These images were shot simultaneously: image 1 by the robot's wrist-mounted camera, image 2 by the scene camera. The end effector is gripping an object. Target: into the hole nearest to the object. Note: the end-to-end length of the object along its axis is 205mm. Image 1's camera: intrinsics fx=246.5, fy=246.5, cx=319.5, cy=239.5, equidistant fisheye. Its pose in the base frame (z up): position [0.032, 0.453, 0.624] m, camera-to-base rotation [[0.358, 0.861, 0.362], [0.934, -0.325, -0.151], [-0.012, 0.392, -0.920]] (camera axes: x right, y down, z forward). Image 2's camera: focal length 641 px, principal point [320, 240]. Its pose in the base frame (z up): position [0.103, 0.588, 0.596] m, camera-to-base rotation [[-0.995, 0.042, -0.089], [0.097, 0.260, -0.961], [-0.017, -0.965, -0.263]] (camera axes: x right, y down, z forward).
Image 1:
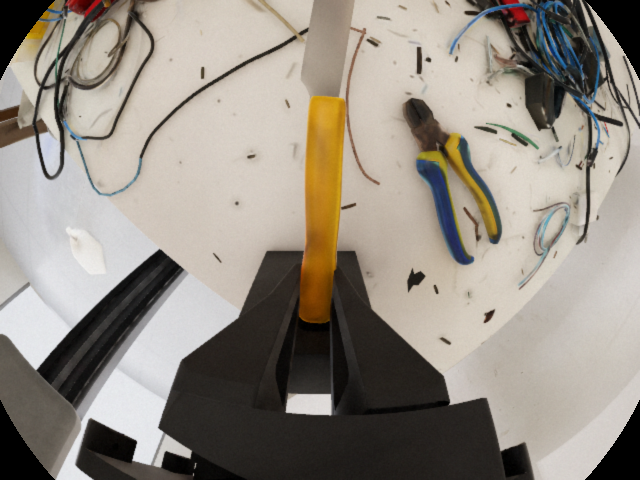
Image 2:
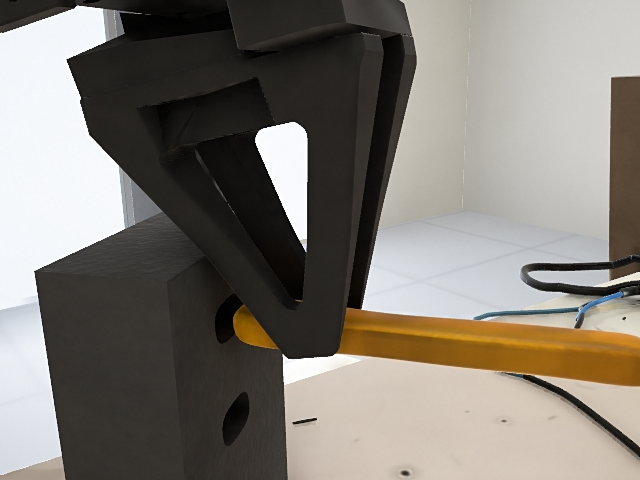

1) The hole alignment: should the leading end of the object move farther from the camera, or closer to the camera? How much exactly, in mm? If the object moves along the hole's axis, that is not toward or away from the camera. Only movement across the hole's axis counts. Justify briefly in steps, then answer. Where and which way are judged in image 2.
Image 2: leading end at [239, 317], hole at [230, 317]
Image 1: leading end at [315, 319], hole at [316, 323]
Let g be the gap along the axis, d the offset away from image 2's camera, and s the offset downward in image 2
s ≈ -0.1 mm
In image 2 it looks 2.7 mm out along the axis: 0.92 g + 0.38 d = 2.7
In image 1 it looks -0.5 mm across the axis (right is positive): -0.9 d + 0.43 s = -0.5
Solving: g = 2.7 mm, d = 0.5 mm
Answer: Closer, 0.5 mm

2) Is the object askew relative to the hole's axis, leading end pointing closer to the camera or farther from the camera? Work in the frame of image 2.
Farther

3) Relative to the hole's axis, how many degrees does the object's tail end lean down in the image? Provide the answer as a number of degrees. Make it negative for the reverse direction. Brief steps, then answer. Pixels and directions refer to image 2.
Leading end at [239, 317]
50 mm back along its center line: [418, 338]
If it were straight, that would be at [419, 334]
The difference has a component of 3.8 px down in the image
At about 3.93 px/mm, that's 3.8 / 3.93 = 1.0 mm
Its tail end leans asin(1.0 / 50) = 1° that way, so its leading end points up in the image
Answer: 1
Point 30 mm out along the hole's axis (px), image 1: [315, 274]
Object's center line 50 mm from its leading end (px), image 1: [320, 228]
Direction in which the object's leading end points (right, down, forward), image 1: [-0.06, 0.92, 0.40]
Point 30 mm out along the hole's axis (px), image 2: [334, 326]
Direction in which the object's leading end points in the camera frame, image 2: [-0.95, -0.07, 0.32]
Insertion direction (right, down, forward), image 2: [-0.96, -0.05, 0.26]
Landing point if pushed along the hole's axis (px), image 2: [230, 317]
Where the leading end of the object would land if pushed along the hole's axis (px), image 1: [315, 323]

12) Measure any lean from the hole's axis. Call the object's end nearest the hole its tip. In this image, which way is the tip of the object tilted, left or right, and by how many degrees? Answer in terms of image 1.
Left, 3 degrees

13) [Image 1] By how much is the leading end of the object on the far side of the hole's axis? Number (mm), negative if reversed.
0.2
